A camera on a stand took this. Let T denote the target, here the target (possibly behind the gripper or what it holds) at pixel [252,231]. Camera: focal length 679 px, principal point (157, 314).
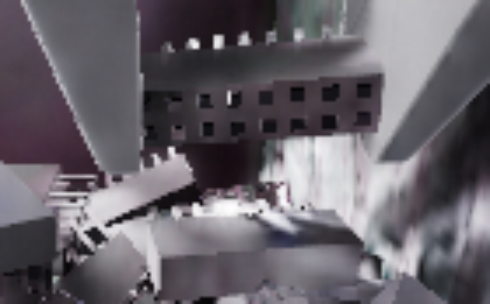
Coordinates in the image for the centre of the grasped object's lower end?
(257, 104)
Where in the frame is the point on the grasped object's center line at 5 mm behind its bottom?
(254, 50)
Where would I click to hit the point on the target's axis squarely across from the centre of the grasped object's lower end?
(262, 104)
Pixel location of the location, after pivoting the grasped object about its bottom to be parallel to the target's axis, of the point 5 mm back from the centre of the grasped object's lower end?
(261, 47)
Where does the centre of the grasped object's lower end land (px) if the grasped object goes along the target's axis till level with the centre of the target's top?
(247, 230)
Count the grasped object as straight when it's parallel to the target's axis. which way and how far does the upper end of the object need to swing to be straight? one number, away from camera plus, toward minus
+10°
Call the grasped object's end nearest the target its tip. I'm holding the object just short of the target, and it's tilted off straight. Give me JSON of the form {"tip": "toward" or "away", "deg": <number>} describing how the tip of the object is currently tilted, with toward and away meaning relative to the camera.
{"tip": "away", "deg": 10}
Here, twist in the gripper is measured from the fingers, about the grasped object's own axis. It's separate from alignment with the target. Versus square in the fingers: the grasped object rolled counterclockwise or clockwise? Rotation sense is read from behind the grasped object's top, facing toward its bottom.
Clockwise
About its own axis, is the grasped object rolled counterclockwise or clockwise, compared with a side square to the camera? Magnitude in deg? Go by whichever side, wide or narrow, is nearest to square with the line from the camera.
Clockwise, 4°
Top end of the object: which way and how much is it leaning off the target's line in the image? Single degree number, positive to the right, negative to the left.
-7°
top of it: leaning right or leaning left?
left
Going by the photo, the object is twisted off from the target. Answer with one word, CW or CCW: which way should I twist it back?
CCW
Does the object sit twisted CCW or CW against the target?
It sits twisted 18° CW.
